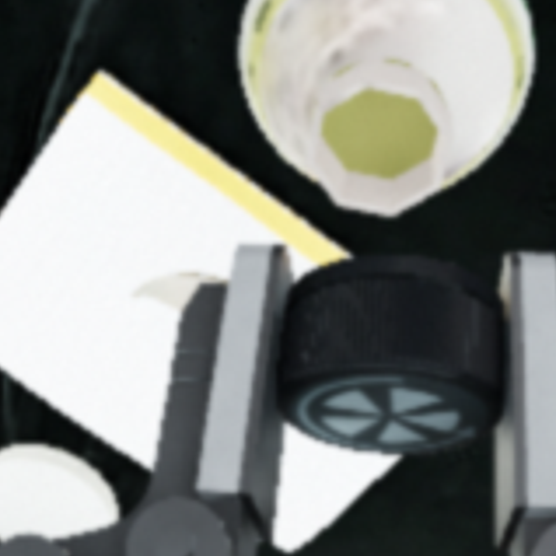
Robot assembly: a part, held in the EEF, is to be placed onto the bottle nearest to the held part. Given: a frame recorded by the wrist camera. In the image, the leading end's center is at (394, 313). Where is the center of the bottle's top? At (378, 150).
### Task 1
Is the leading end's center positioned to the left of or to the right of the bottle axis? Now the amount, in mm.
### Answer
3.6 mm right
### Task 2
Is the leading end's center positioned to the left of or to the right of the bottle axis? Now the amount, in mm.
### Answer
3.6 mm right
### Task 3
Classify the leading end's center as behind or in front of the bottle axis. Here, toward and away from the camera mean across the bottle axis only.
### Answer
Behind
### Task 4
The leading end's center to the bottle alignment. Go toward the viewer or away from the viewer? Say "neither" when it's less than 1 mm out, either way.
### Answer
Toward
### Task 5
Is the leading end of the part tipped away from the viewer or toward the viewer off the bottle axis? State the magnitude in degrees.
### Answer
28° toward
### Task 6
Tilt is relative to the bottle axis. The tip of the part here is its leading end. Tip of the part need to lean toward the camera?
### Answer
No
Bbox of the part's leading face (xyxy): [284, 252, 505, 362]
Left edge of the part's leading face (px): (284, 307)
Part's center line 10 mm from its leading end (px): (391, 376)
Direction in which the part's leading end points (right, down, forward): [0.05, -0.87, 0.49]
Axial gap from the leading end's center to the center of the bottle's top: 36.4 mm
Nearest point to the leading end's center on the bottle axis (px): (371, 253)
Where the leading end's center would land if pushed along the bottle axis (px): (397, 201)
